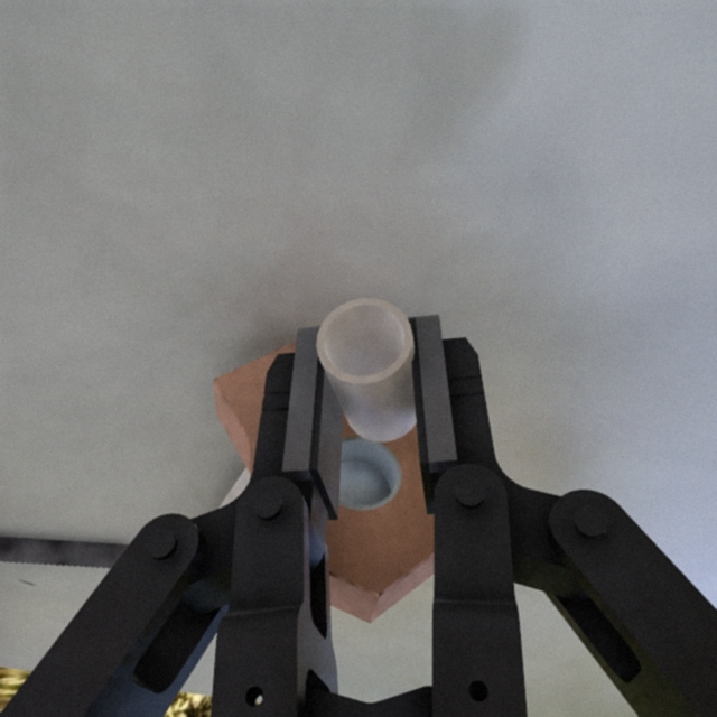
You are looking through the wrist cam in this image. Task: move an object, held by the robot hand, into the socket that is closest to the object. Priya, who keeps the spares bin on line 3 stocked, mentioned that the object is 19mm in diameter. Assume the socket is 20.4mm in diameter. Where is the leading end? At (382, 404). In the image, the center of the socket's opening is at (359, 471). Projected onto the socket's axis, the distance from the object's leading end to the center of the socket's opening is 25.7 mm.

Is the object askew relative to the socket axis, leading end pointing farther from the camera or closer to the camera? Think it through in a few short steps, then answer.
Leading end at (382, 404)
30 mm back along its center line: (366, 348)
If it were straight, that would be at (402, 317)
The difference has a component of 31.1 px closer to the camera
At about 3.42 px/mm, that's 31.1 / 3.42 = 9.1 mm
Its rear end leans asin(9.1 / 30) = 18° that way, so its leading end points farther from the camera
=> Farther

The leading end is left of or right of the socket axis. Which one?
Right

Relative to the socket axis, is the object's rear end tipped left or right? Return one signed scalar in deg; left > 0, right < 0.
11

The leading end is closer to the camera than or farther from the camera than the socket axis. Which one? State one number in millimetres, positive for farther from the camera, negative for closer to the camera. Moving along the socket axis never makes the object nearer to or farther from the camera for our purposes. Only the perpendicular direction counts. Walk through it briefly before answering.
Leading end at (382, 404), socket at (359, 471)
Gap along the axis ≈ 25.7 mm
Pushed straight in, it lands at (369, 461)
Its miss has a component of 12.3 px farther from the camera
Scale that way ≈ 3.11 px/mm
Offset = 12.3 / 3.11 = 4.0 mm
=> 4.0

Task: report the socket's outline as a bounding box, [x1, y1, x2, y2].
[322, 440, 397, 505]

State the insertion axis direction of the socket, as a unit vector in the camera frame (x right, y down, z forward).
[-0.11, 0.66, 0.74]

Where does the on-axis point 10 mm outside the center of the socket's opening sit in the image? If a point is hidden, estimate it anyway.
(364, 451)

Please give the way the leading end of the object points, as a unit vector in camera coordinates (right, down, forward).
[0.14, 0.45, 0.88]
